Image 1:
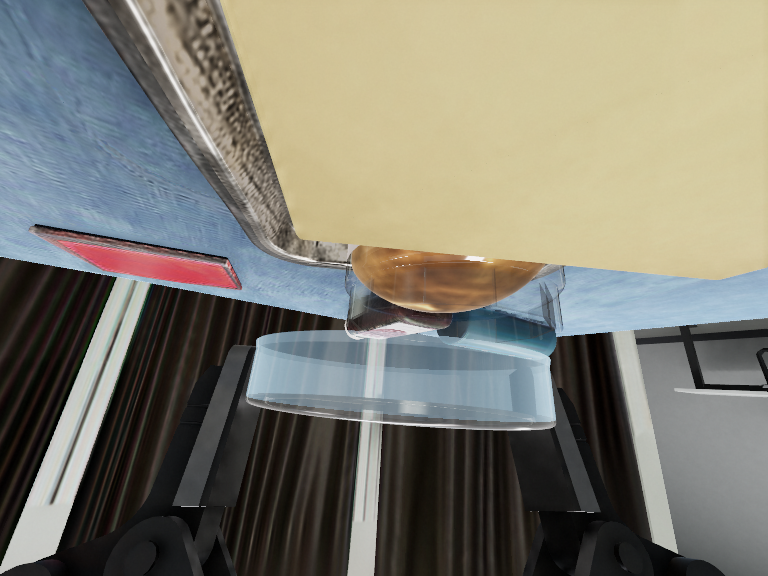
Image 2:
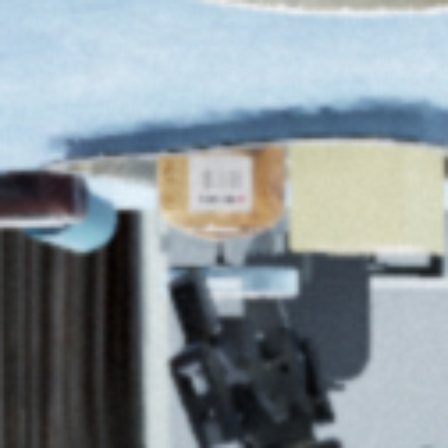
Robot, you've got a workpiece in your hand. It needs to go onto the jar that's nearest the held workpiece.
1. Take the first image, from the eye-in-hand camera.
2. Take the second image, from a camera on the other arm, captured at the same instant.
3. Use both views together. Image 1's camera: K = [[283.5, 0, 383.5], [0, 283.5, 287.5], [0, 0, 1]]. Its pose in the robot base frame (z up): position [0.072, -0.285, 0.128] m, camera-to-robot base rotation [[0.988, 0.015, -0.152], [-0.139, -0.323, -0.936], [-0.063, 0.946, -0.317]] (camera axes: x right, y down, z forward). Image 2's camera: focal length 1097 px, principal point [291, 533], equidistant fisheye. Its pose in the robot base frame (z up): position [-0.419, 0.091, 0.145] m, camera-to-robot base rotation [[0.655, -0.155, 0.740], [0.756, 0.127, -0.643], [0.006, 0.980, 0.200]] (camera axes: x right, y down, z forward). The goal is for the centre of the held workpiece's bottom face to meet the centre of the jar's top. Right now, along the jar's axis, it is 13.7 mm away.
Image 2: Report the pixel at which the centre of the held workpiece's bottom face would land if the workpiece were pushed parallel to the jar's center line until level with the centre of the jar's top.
[229, 250]
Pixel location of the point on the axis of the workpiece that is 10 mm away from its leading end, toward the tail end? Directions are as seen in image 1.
[396, 391]
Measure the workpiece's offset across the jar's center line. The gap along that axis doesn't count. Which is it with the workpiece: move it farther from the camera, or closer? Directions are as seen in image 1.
Move it farther from the camera, 23 mm.
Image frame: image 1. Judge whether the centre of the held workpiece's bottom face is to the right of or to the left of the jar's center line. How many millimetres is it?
16 mm left
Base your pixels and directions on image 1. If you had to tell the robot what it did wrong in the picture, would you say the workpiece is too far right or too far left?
I'd say it's too far left.
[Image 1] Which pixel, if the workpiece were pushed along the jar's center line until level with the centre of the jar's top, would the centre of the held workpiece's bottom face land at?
[400, 315]
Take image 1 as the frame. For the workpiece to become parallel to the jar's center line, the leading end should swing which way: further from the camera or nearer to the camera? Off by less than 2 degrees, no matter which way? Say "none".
none
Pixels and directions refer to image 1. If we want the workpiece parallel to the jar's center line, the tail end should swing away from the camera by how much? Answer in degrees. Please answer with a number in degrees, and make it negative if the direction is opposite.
1
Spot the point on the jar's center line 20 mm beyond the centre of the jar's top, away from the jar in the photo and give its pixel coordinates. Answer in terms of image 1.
[445, 382]
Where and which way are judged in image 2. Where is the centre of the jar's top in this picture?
[221, 252]
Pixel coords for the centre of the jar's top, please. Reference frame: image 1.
[445, 329]
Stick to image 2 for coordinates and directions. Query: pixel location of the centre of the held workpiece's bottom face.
[229, 272]
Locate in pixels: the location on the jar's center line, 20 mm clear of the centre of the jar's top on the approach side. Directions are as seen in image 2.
[221, 284]
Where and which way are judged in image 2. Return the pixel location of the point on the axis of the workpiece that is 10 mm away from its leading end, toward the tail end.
[229, 288]
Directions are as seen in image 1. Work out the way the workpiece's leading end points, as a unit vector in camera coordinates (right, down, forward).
[0.07, -0.94, 0.34]
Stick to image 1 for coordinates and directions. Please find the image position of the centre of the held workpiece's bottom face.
[398, 357]
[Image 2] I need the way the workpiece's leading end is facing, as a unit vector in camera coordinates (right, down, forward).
[-0.02, -0.98, -0.18]
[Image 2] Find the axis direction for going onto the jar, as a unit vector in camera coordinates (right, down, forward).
[-0.01, -0.98, -0.20]
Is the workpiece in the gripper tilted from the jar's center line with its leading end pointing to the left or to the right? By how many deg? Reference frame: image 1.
0 degrees
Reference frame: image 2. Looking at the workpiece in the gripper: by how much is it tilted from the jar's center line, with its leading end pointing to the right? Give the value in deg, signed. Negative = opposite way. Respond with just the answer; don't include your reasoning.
-1
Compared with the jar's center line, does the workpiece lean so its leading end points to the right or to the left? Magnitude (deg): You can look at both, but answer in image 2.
1 degree left
